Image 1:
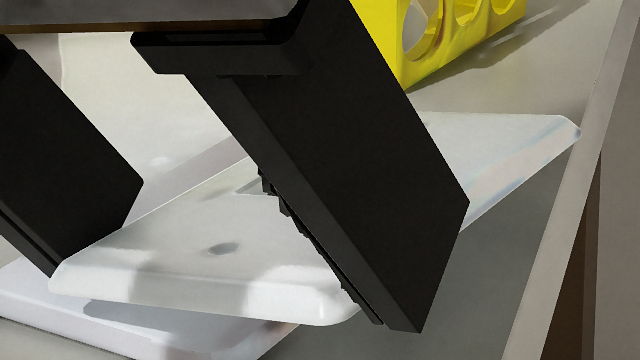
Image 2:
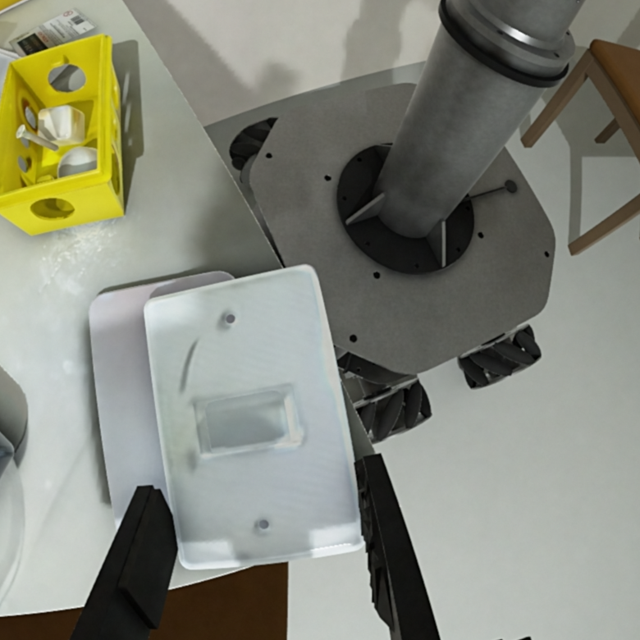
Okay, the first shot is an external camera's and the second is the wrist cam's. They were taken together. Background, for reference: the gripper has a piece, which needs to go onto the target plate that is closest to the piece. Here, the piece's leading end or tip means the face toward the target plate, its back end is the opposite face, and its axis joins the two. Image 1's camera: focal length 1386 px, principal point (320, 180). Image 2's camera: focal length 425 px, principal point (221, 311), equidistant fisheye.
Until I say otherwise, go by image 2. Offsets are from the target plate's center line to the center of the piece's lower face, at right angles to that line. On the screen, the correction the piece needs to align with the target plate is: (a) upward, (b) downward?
(a) upward
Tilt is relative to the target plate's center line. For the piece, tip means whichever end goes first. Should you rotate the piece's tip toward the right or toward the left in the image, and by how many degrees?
Toward the left, 8.4°
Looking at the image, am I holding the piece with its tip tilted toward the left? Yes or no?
No
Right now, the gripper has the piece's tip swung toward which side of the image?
Right
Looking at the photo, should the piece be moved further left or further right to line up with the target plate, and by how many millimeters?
Further left, 30.5 mm
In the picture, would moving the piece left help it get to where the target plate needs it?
Yes
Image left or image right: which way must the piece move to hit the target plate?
Image left
